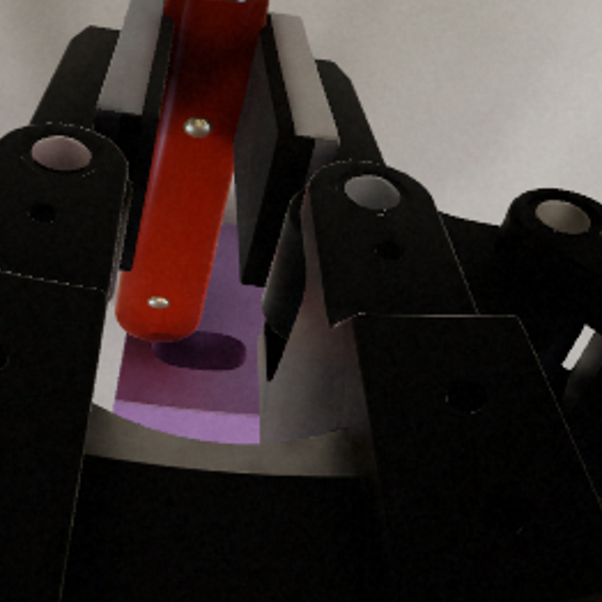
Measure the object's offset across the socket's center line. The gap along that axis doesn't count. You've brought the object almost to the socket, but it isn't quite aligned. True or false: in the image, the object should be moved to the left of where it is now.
False
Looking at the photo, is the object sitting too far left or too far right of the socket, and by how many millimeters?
Too far left, 10 mm
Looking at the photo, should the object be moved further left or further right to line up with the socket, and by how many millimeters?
Further right, 10 mm
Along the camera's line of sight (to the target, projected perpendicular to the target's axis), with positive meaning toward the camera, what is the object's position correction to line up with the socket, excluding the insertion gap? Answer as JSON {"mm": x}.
{"mm": 2}
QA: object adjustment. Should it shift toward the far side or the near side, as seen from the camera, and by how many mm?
Near side, 2 mm
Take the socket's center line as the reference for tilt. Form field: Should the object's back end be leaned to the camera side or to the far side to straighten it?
The back end should be leaned 11° to the far side.
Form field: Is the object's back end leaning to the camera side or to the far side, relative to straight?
The back end leans 11° to the camera side.
